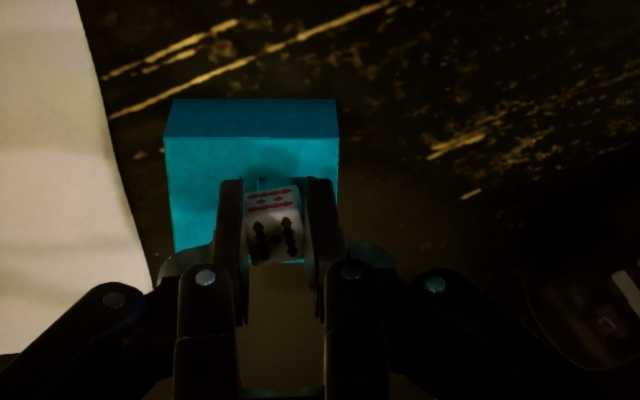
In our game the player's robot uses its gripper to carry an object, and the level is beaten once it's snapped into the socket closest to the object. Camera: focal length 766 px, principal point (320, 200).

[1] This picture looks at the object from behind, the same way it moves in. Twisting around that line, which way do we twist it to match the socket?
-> Clockwise.
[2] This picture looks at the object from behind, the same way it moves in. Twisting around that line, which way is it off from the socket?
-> Counterclockwise.
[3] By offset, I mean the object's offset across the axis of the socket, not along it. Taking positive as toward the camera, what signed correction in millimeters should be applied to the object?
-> -2.2 mm
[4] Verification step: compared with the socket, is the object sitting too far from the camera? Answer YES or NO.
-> NO
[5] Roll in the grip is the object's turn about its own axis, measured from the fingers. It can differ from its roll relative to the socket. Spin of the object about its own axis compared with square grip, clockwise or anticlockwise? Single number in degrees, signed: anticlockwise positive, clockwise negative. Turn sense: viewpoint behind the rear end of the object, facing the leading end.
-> 9
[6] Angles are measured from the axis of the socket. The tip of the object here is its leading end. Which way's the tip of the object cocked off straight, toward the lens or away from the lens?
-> Away
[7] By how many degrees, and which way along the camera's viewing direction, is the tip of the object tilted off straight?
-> 6° away from the camera
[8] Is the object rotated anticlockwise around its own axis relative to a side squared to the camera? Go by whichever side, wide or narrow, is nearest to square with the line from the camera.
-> Yes
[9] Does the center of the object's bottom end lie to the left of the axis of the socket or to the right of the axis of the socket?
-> Left
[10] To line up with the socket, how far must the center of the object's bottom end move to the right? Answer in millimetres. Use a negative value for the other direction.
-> 3.7
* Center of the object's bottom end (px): (274, 211)
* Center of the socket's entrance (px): (287, 201)
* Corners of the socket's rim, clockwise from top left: (256, 176), (318, 176), (317, 226), (258, 226)
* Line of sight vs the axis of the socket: 34 deg
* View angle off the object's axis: 29 deg
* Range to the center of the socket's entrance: 22.7 cm
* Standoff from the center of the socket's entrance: 8.3 mm
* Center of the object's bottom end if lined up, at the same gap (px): (287, 218)
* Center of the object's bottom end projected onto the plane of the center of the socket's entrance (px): (275, 195)
